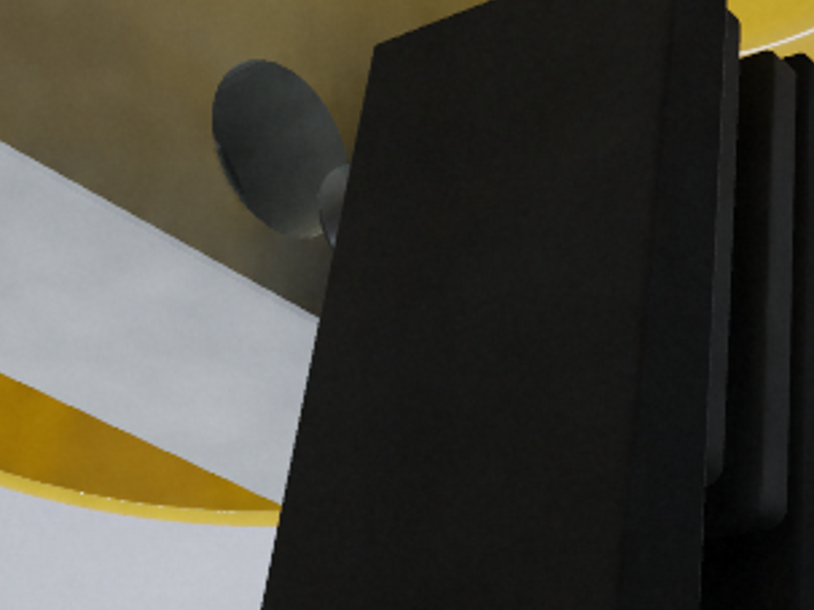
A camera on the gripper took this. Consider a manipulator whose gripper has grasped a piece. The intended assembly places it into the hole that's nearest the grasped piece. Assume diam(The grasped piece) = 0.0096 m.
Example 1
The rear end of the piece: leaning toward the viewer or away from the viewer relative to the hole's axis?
Away

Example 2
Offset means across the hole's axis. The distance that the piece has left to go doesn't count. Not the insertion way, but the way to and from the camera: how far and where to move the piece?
1.3 mm closer to the camera
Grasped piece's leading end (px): (352, 225)
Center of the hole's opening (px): (282, 147)
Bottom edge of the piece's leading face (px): (377, 278)
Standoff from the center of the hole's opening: 2.4 mm
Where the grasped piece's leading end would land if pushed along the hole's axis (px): (332, 234)
